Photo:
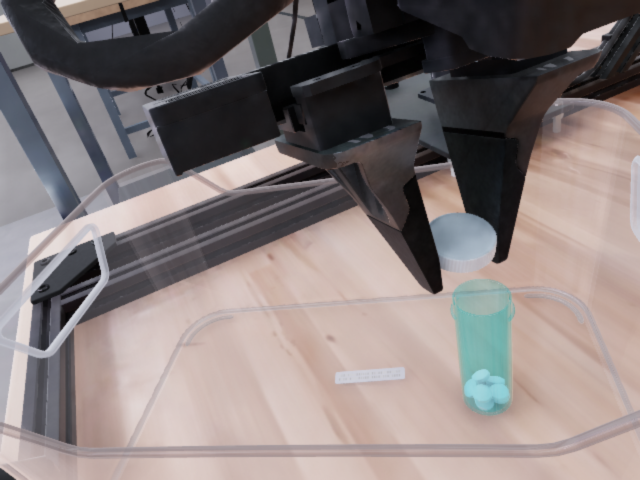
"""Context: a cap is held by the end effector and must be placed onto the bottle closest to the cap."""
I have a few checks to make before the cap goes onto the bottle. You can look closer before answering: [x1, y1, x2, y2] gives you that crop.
[390, 180, 560, 350]
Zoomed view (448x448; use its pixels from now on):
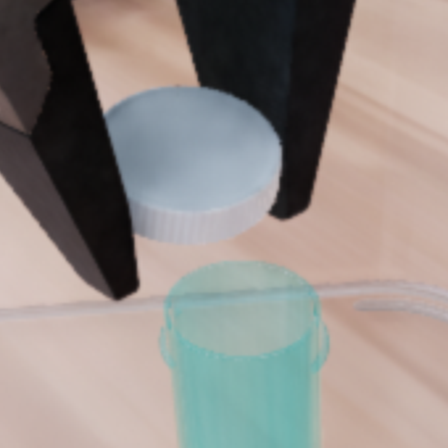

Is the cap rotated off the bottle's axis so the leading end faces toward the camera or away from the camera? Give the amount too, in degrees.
9.2° away

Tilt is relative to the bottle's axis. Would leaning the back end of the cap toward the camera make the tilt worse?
Yes
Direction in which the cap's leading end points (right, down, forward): [0.13, 0.72, 0.68]
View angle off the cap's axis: 45.2°

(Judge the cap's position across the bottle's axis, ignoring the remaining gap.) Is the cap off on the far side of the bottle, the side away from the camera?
Yes

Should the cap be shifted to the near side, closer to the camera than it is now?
Yes
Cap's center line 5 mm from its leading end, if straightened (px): (179, 149)

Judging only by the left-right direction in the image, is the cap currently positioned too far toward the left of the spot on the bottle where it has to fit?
Yes

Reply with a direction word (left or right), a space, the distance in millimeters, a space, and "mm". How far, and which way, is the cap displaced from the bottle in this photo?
left 7.1 mm
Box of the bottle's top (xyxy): [163, 259, 321, 359]
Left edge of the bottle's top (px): (162, 309)
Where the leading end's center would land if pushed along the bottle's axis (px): (191, 302)
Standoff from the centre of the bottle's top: 23.5 mm
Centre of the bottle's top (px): (240, 307)
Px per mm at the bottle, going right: 7.0

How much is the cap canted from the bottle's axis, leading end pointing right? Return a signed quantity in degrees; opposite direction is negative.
-6.5

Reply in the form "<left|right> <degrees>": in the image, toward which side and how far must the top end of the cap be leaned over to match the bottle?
left 6.5
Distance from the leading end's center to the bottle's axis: 7.2 mm
